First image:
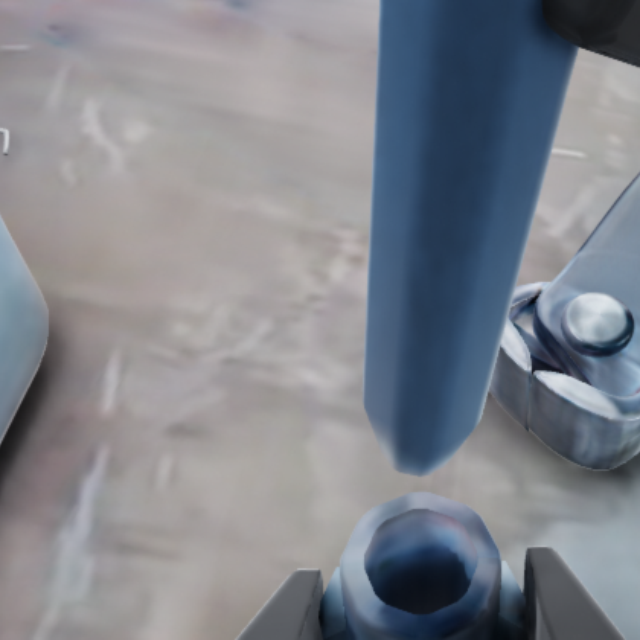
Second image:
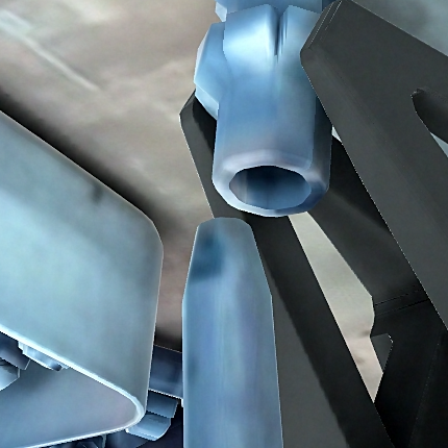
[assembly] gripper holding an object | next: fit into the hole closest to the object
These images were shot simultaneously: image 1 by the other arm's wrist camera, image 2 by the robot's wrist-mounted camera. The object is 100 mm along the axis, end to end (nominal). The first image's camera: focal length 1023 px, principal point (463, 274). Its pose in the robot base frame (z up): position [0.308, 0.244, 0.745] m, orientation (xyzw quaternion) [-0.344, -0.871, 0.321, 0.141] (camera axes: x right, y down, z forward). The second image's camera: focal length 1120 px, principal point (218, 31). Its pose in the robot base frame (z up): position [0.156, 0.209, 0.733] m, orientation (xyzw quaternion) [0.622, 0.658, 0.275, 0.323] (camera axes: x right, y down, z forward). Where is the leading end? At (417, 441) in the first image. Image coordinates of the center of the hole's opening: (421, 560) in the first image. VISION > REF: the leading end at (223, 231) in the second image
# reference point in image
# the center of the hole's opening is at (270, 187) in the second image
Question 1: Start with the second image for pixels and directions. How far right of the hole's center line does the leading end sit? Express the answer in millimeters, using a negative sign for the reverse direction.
-5.4

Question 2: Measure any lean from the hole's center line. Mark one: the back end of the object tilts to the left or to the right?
right

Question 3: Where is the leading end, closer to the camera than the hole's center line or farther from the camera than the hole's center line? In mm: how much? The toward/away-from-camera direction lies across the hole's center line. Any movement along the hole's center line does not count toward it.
Closer, 4.4 mm

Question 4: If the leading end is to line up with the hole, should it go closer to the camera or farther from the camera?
Farther
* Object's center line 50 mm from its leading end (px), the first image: (483, 2)
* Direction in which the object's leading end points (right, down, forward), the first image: [-0.10, 0.58, 0.81]
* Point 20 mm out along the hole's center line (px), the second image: (261, 333)
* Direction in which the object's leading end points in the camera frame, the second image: [-0.04, -0.77, 0.64]
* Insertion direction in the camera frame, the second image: [0.08, -0.76, 0.64]
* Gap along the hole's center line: 9.4 mm
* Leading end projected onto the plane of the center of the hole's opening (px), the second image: (229, 165)
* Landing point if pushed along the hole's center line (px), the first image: (418, 493)

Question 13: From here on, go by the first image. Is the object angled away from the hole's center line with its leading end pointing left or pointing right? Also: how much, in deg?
Left, 4°

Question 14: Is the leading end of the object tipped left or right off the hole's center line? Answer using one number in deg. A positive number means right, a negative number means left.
-4
